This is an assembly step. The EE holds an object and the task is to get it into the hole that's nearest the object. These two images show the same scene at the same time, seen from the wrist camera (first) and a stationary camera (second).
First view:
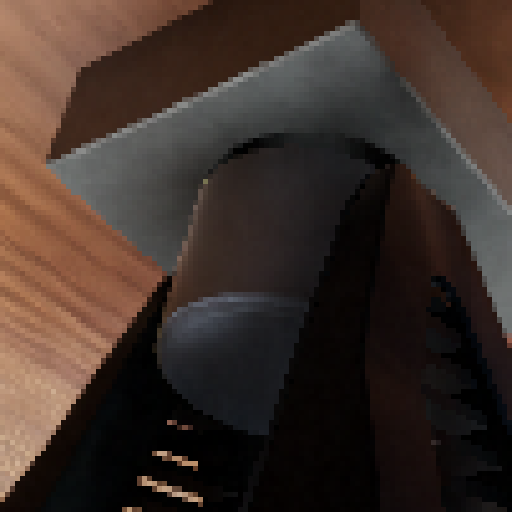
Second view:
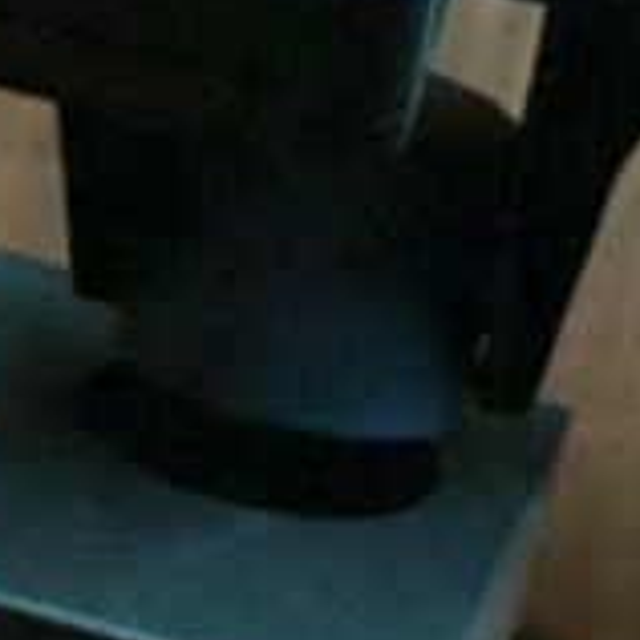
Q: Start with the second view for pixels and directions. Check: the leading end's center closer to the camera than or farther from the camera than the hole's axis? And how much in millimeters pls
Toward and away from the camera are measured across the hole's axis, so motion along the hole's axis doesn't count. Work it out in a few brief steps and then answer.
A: The second view: leading end at (286, 372), hole at (260, 435)
The first view: leading end at (307, 229), hole at (313, 208)
Let g be the gap along the axis, d the offset away from the second view's camera, and s the offset to the right in the second view
s ≈ 1.0 mm
In the second view it looks 5.9 mm out along the axis: 0.92 g + 0.39 d = 5.9
In the first view it looks 3.0 mm out along the axis: 0.77 g - 0.47 d - 0.44 s = 3.0
Solving: g = 5.6 mm, d = 1.9 mm
Final answer: farther, 1.9 mm
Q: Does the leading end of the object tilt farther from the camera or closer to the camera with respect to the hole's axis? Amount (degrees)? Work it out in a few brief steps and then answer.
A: Leading end at (286, 372)
10 mm back along its center line: (311, 265)
If it were straight, that would be at (311, 269)
The difference has a component of 3.9 px farther from the camera
At about 4.16 px/mm, that's 3.9 / 4.16 = 0.9 mm
Its tail end leans asin(0.9 / 10) = 5° that way, so its leading end points closer to the camera
Final answer: closer, 5°
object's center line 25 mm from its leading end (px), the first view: (280, 374)
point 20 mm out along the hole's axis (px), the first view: (303, 321)
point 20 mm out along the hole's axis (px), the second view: (309, 228)
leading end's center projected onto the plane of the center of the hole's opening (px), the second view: (272, 429)
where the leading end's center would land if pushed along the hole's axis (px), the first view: (310, 199)
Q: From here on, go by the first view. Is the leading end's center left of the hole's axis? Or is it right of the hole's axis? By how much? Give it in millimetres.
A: left, 0.6 mm
